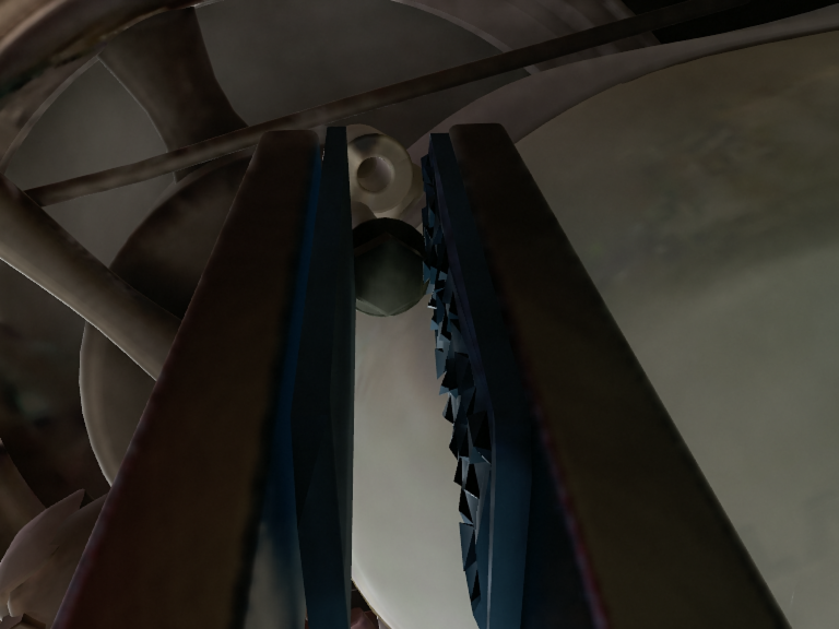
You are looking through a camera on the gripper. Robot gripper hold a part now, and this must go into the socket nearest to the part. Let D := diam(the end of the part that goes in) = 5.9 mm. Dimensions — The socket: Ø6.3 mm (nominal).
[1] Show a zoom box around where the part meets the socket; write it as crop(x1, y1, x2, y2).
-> crop(250, 100, 430, 280)
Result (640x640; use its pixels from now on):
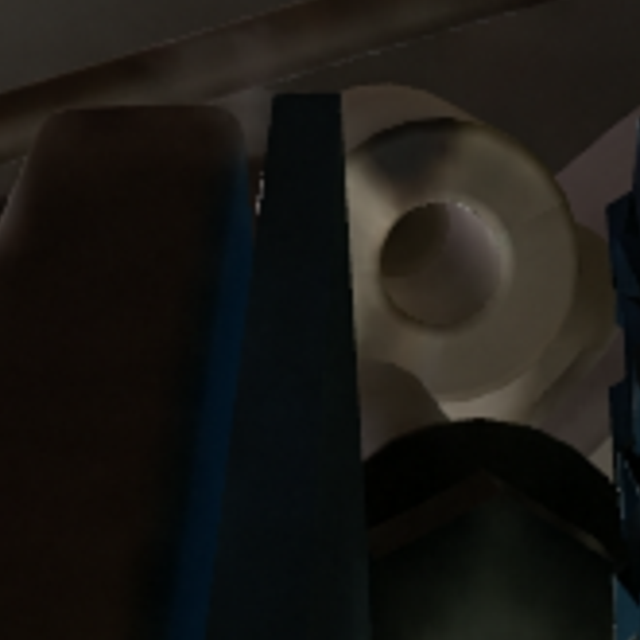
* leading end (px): [369, 424]
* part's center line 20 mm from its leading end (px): [422, 513]
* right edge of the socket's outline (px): [502, 263]
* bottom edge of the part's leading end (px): [371, 491]
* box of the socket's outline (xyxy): [380, 202, 502, 325]
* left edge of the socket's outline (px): [380, 266]
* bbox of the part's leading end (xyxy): [303, 357, 435, 490]
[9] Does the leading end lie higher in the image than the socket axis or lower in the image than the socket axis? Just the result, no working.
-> lower
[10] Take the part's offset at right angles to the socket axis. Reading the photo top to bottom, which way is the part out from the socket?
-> Toward the bottom
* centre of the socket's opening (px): [441, 264]
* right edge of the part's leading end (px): [437, 422]
